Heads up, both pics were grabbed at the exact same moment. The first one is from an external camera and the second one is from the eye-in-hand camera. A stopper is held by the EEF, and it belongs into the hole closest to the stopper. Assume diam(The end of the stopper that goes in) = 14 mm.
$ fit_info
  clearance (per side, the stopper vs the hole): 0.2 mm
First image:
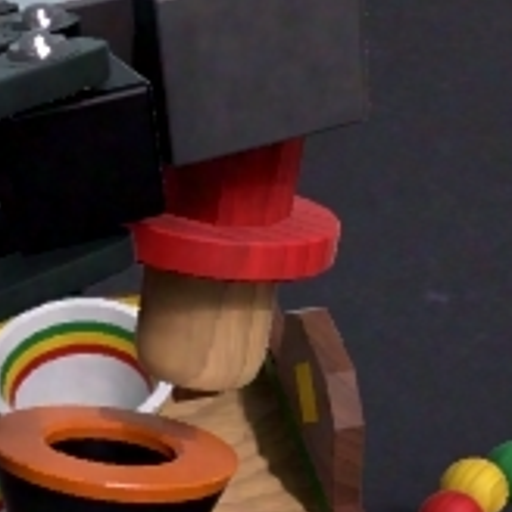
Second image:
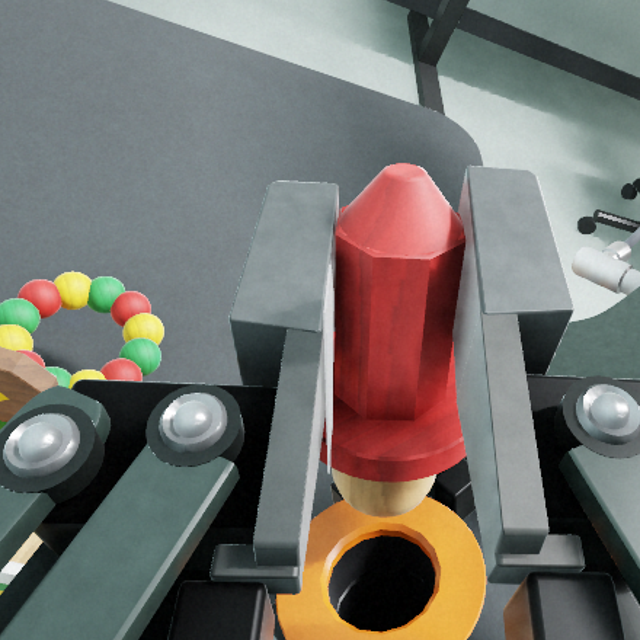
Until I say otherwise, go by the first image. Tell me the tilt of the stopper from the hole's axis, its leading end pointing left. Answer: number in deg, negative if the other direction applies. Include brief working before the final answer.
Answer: Leading end at (195, 368)
20 mm back along its center line: (223, 188)
If it were straight, that would be at (221, 183)
The difference has a component of 1.8 px right
At about 9.91 px/mm, that's 1.8 / 9.91 = 0.2 mm
Its tail end leans asin(0.2 / 20) = 1° that way, so its leading end points left
Answer: 1
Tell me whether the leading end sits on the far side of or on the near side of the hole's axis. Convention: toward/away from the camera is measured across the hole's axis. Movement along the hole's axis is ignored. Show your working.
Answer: The first image: leading end at (195, 368), hole at (111, 441)
The second image: leading end at (383, 478), hole at (380, 573)
Let g be the gap along the axis, d the offset away from the first image's camera, and s the offset to the right in the first image
s ≈ 8.0 mm
In the first image it looks 9.0 mm out along the axis: 0.95 g + 0.3 d - 0.01 s = 9.0
In the second image it looks 2.2 mm across the axis (right is positive): -0.89 d + 0.47 s = 2.2
Solving: g = 9.0 mm, d = 1.8 mm
Answer: far side
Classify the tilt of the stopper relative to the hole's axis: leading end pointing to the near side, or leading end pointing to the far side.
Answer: far side
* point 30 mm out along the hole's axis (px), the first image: (144, 167)
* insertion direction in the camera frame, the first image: [-0.08, 0.95, 0.30]
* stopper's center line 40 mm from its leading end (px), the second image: (401, 219)
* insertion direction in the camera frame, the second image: [0.06, 0.85, 0.52]
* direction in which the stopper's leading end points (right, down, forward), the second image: [-0.07, 0.84, 0.54]
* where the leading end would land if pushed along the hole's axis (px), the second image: (388, 521)
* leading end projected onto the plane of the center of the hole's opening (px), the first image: (184, 446)
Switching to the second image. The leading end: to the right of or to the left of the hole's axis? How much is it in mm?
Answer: right, 2.0 mm
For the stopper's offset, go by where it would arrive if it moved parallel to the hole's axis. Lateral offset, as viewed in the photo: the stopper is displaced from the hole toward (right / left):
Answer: Right
